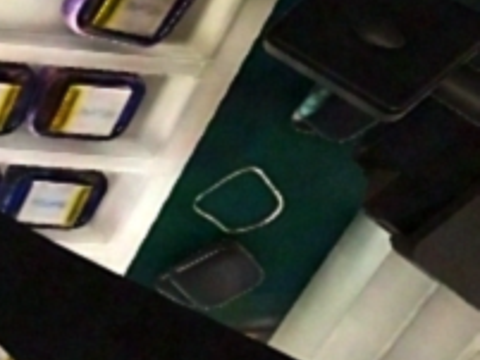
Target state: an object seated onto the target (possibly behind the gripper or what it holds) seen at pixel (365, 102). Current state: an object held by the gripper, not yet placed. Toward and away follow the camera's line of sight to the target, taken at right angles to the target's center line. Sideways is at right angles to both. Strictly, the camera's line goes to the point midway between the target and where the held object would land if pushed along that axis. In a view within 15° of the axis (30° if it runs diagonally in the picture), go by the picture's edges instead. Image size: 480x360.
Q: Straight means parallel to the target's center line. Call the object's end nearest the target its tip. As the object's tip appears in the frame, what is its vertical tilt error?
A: Tip tilted down
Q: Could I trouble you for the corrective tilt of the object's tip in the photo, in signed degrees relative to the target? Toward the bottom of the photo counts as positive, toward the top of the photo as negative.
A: -7.2°
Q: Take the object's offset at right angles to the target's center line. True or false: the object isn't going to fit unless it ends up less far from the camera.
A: False
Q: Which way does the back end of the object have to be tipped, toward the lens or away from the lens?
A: Away from the lens
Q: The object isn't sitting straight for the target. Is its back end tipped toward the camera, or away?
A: Toward
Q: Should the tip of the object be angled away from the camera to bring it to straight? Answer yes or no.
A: no
